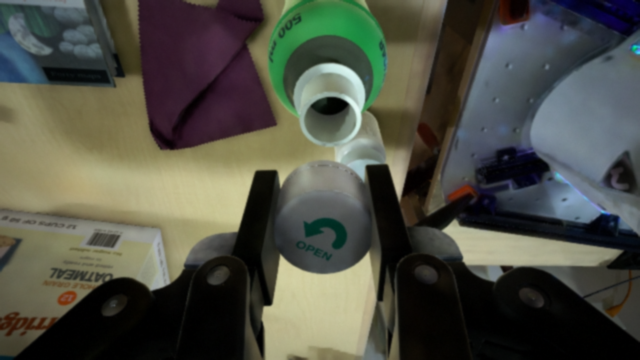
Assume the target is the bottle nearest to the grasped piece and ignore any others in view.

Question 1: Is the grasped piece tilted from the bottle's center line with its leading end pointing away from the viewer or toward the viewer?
away
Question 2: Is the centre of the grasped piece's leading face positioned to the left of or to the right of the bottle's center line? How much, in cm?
0.35 cm left
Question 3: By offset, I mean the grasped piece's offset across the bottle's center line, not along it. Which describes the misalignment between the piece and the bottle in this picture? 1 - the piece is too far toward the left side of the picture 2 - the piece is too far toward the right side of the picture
1
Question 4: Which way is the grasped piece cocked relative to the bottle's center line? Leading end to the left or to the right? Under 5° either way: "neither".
neither
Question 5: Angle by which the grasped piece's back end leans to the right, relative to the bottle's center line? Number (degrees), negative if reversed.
0
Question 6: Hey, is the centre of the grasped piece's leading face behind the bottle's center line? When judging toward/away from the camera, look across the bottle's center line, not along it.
yes
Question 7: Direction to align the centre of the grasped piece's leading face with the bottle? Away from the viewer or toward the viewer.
toward
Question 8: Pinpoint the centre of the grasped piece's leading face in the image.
(323, 200)
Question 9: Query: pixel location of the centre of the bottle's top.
(330, 121)
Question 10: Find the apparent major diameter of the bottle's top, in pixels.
63
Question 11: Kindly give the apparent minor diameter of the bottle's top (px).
55
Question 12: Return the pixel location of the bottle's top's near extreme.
(329, 91)
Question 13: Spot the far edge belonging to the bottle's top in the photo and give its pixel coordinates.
(330, 147)
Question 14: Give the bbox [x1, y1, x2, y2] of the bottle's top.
[299, 91, 361, 147]
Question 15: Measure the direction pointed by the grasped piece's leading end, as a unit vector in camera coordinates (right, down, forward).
[0.01, -0.42, 0.91]
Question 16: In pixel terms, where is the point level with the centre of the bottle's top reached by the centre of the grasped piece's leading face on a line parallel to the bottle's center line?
(322, 145)
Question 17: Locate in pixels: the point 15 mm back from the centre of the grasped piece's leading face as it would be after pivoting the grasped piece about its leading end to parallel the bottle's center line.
(323, 234)
